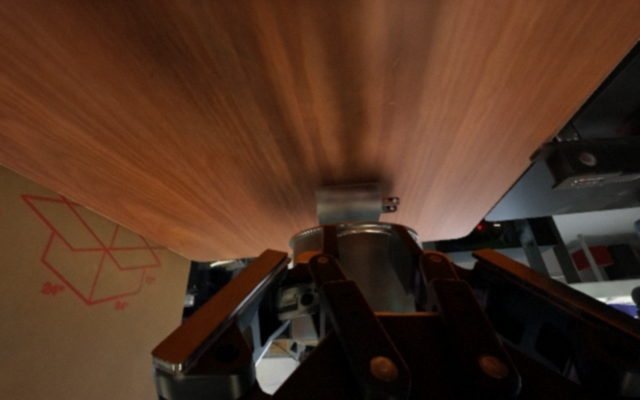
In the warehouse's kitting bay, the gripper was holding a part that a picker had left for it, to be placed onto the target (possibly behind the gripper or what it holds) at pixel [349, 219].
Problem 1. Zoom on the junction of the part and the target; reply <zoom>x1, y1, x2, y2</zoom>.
<zoom>290, 150, 470, 330</zoom>
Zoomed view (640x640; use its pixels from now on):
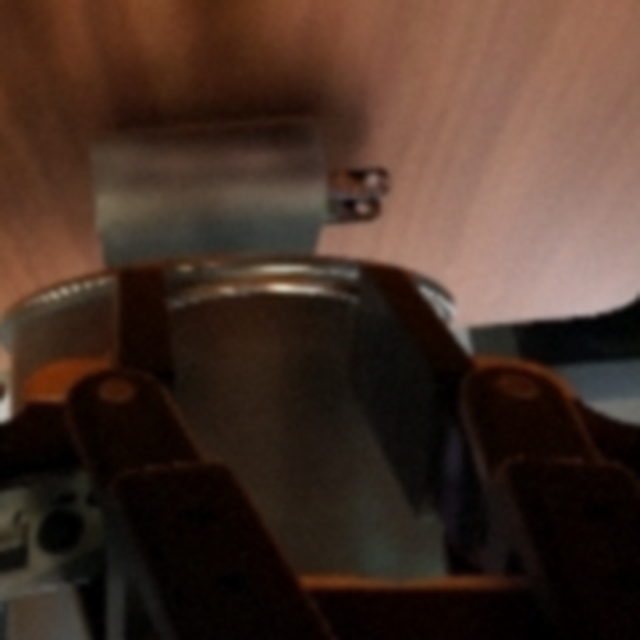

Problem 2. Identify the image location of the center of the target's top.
x=210, y=248

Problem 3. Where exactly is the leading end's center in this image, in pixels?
x=220, y=324

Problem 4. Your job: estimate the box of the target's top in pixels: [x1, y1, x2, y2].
[94, 210, 330, 281]

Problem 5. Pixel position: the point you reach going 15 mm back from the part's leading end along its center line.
x=225, y=394

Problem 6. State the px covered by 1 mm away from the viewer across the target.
1.8

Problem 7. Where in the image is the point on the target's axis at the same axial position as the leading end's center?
x=217, y=315

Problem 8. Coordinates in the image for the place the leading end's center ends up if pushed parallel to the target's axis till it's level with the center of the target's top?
x=213, y=258

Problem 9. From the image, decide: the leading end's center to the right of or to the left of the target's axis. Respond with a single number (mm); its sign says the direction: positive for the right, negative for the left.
0

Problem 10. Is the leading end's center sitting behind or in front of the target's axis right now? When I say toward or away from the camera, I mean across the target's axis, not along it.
behind

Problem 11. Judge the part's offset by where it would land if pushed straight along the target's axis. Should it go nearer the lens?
Yes

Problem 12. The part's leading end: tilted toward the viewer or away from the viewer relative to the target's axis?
toward

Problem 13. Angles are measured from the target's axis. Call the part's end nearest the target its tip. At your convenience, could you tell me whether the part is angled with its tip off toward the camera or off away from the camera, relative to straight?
Toward
